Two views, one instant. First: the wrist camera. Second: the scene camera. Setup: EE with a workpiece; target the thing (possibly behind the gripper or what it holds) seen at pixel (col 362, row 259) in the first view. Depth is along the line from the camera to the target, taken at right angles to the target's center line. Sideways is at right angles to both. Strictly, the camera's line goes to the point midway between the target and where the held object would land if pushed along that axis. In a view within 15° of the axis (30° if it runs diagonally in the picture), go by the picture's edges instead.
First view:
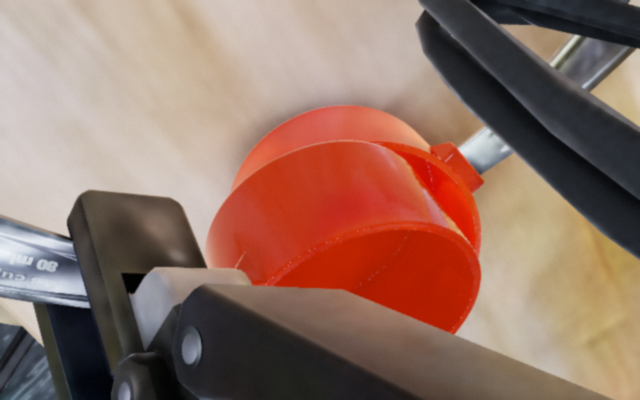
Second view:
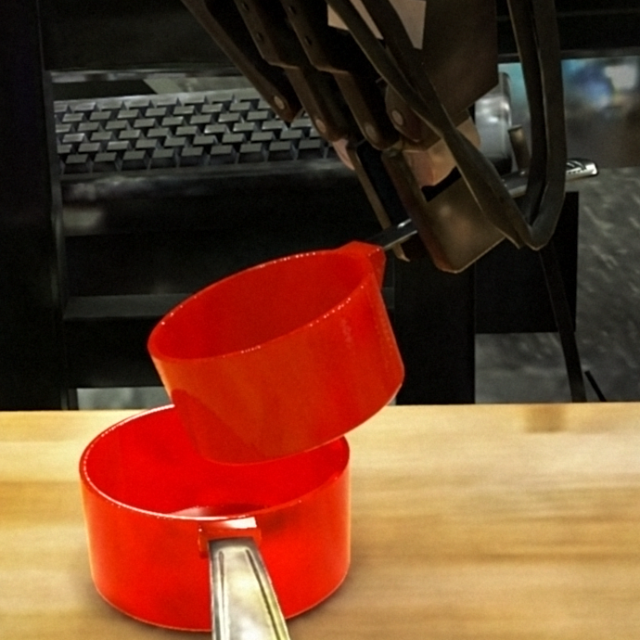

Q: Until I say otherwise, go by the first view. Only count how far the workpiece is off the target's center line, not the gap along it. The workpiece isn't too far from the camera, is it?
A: No, it isn't.
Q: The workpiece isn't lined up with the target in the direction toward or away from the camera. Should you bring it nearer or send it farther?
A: Farther
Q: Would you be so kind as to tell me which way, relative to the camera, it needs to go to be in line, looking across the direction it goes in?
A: Away from the camera
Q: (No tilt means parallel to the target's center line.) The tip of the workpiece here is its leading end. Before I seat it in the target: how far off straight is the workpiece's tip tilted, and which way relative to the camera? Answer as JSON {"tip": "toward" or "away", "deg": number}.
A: {"tip": "toward", "deg": 17}
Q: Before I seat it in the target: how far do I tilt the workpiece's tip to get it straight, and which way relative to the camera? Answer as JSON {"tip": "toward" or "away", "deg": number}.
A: {"tip": "away", "deg": 17}
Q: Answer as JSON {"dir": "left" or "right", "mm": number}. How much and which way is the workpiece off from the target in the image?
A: {"dir": "left", "mm": 8.1}
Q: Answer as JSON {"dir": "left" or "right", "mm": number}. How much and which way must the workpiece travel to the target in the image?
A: {"dir": "right", "mm": 8.1}
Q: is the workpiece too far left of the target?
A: yes
